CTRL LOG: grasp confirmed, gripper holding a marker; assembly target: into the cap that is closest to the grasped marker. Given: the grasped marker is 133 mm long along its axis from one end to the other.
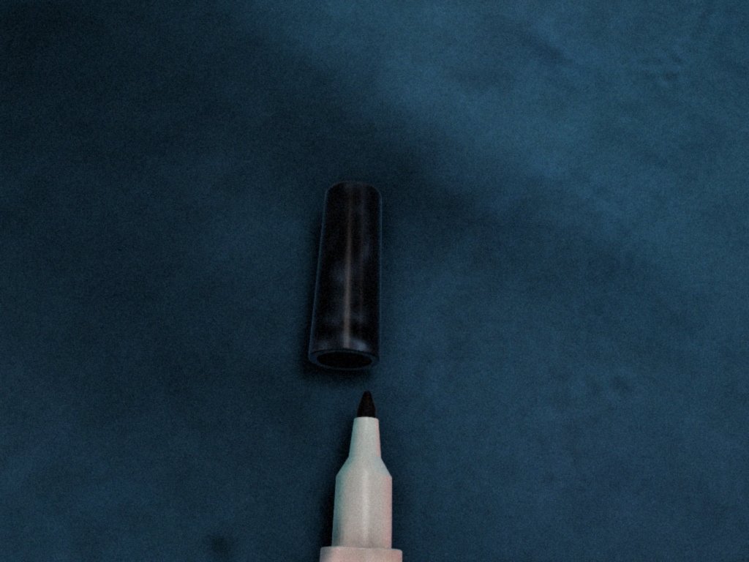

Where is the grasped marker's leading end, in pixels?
[367, 392]
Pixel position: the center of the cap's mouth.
[344, 360]
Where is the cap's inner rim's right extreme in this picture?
[371, 361]
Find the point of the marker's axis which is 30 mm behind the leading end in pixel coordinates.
[361, 538]
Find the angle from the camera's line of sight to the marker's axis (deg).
75°
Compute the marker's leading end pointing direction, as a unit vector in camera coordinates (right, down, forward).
[0.03, -0.92, 0.39]
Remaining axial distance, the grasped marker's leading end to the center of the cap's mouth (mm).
8.1 mm
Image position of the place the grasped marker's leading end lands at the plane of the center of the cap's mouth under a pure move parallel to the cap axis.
[368, 356]
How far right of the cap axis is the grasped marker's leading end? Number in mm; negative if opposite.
5.4
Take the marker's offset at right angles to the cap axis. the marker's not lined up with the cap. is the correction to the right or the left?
to the left
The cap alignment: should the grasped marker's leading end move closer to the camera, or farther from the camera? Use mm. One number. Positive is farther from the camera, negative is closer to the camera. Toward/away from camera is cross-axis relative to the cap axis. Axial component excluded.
4.0
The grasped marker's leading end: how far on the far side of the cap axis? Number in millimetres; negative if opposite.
-4.0
